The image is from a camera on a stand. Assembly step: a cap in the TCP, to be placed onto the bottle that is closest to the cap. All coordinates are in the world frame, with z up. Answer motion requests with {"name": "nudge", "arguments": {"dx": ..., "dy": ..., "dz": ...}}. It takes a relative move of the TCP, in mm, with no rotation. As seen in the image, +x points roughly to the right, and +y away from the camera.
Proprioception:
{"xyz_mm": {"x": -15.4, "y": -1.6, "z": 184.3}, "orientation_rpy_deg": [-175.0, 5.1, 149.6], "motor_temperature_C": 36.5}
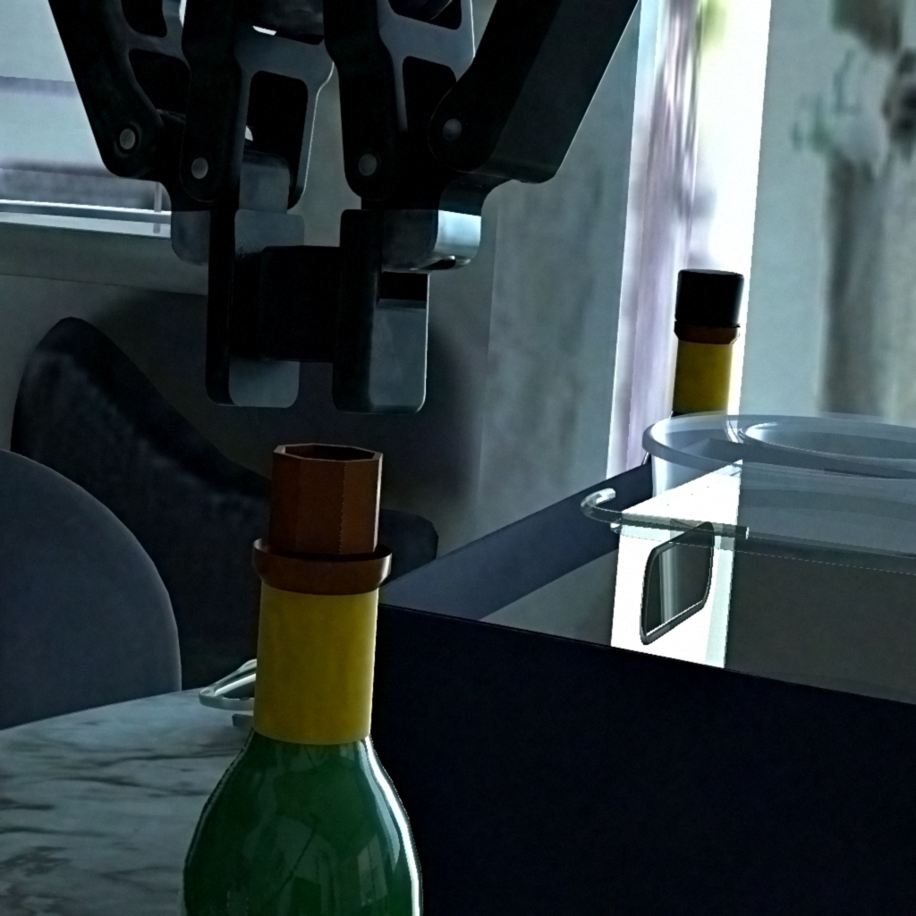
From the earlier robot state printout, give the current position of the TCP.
{"x": -15.4, "y": -1.6, "z": 184.3}

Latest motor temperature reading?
36.5 C
